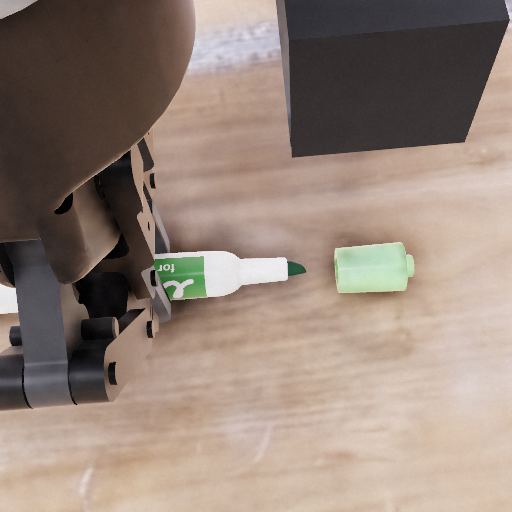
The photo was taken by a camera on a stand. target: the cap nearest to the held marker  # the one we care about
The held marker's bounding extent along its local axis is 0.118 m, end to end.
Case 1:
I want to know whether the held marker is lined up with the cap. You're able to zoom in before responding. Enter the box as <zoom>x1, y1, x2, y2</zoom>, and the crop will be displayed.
<zoom>220, 200, 370, 350</zoom>
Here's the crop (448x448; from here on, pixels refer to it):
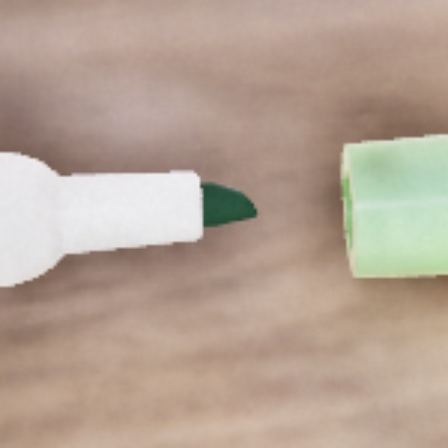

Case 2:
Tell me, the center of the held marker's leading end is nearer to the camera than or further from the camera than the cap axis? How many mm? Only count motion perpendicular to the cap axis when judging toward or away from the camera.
Unclear from this view: somewhere between 12.0 mm nearer and 5.0 mm further. A closer look or another angle would help.

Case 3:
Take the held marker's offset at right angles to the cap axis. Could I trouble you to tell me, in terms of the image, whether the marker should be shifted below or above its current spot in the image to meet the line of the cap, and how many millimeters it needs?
Below, 1.3 mm

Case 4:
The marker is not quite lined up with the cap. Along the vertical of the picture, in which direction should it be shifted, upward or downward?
Downward
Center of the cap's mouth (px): (349, 211)
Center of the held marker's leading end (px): (256, 206)
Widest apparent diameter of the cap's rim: 82 px
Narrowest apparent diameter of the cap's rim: 7 px
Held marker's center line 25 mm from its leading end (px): (44, 221)
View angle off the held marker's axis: 86.9 degrees
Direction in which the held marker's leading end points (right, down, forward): [1.00, -0.07, -0.01]
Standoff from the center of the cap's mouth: 10.7 mm
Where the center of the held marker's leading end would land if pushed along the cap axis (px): (347, 200)
